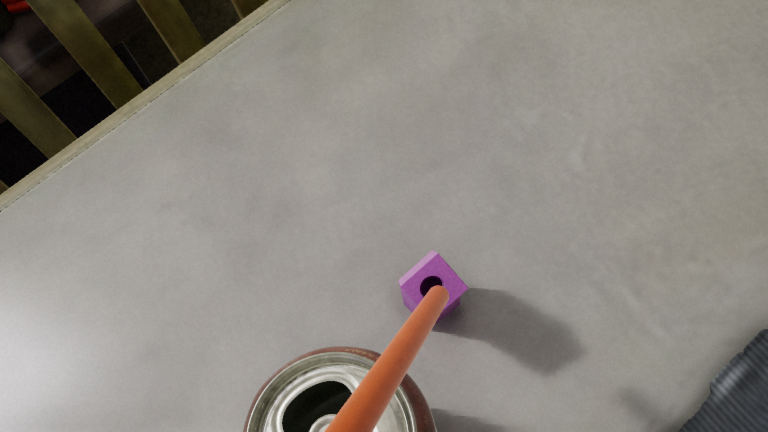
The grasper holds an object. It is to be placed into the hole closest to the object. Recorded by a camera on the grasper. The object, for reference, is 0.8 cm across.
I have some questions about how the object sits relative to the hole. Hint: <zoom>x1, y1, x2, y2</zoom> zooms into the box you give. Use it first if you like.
<zoom>390, 260, 490, 360</zoom>
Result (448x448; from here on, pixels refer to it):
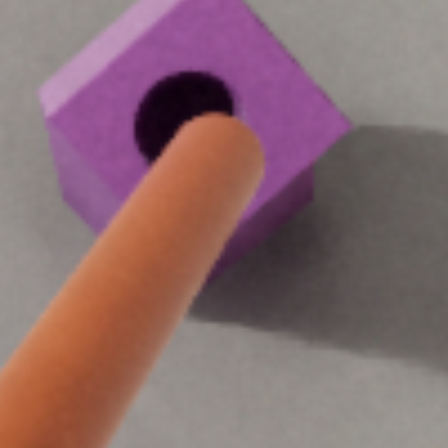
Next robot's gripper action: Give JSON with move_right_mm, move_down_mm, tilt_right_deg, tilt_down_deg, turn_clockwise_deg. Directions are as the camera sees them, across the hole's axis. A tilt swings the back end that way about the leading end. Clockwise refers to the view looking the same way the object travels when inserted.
{"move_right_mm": 0.1, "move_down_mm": 0.3, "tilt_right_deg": 13, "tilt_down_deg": -7, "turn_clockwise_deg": 0}
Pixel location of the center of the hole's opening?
[191, 128]
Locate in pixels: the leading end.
[217, 160]
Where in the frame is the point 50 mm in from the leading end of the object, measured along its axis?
[113, 319]
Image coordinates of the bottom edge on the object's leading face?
[218, 207]
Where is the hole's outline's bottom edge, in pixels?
[191, 185]
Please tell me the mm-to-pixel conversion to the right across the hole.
10.8
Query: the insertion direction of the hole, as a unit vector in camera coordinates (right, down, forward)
[-0.01, 0.01, 1.00]
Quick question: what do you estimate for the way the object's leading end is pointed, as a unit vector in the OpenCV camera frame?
[0.22, -0.11, 0.97]
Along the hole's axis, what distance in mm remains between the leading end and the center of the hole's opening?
Hard to tell when looking along the axis: roughly 25 to 56 mm. A side view would help.
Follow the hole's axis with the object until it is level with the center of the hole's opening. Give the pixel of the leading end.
[189, 125]
